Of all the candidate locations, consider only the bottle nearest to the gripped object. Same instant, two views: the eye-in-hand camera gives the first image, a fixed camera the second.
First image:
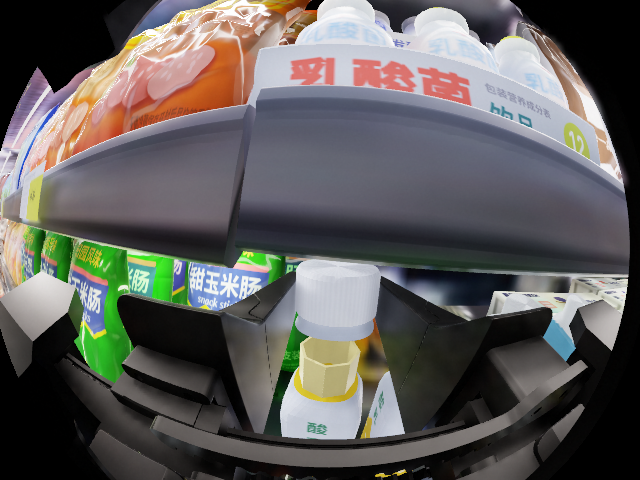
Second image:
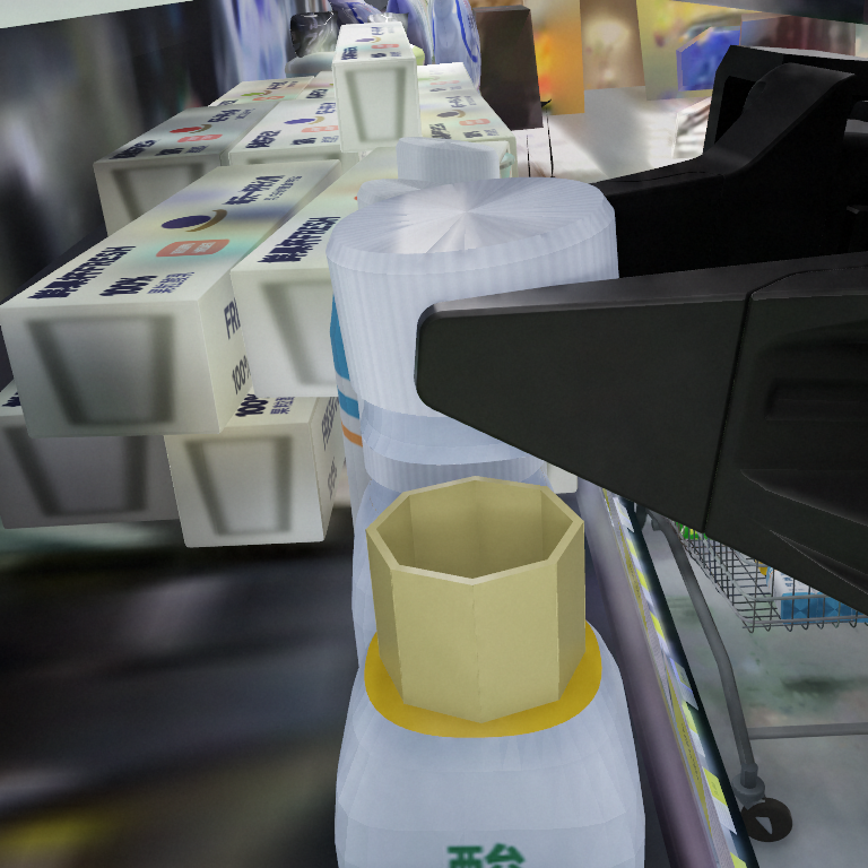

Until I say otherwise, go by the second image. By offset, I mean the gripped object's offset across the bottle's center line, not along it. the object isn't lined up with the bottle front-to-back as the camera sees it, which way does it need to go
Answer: forward, toward the camera
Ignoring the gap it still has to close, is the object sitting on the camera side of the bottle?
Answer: No
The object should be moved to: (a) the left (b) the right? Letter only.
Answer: a
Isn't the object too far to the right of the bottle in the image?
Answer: Yes
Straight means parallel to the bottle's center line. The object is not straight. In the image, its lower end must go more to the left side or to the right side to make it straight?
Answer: left
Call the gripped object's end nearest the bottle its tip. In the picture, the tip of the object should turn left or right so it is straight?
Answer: left
